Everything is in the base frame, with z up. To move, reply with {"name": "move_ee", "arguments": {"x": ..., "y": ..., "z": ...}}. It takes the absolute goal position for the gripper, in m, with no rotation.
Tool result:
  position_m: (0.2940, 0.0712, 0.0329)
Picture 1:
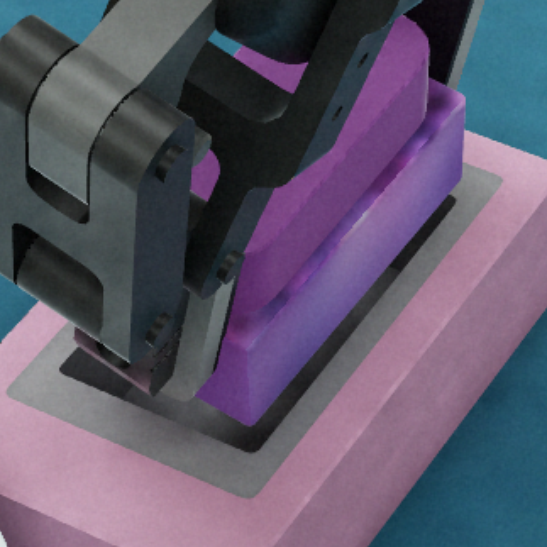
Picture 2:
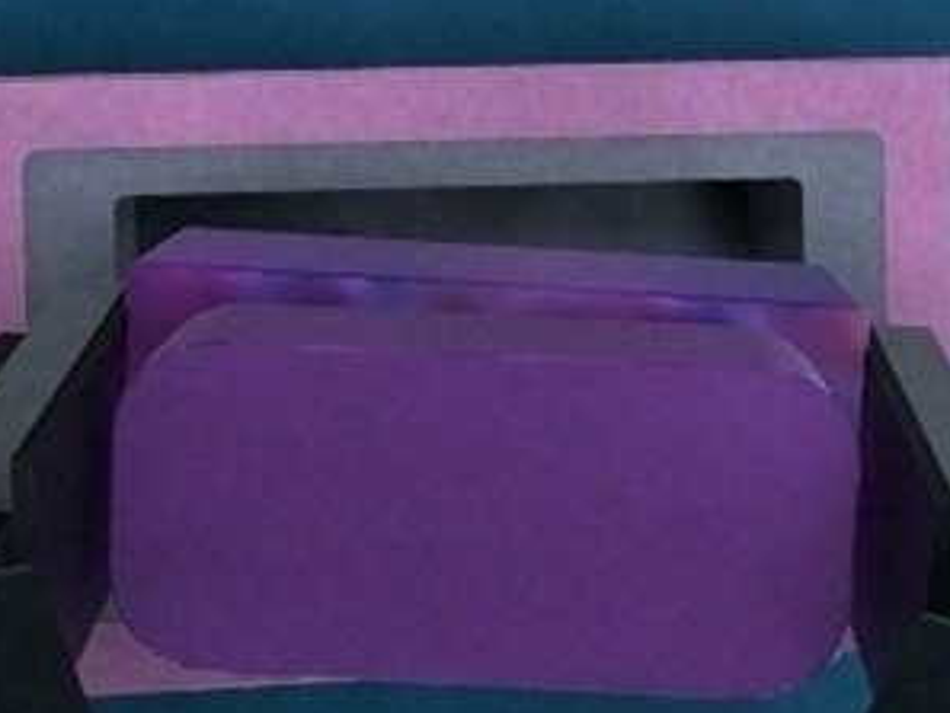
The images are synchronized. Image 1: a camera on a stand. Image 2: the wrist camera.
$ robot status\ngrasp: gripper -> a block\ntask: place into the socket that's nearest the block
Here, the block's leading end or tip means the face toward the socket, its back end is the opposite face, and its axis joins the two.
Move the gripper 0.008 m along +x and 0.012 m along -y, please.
{"name": "move_ee", "arguments": {"x": 0.3020, "y": 0.0592, "z": 0.0329}}
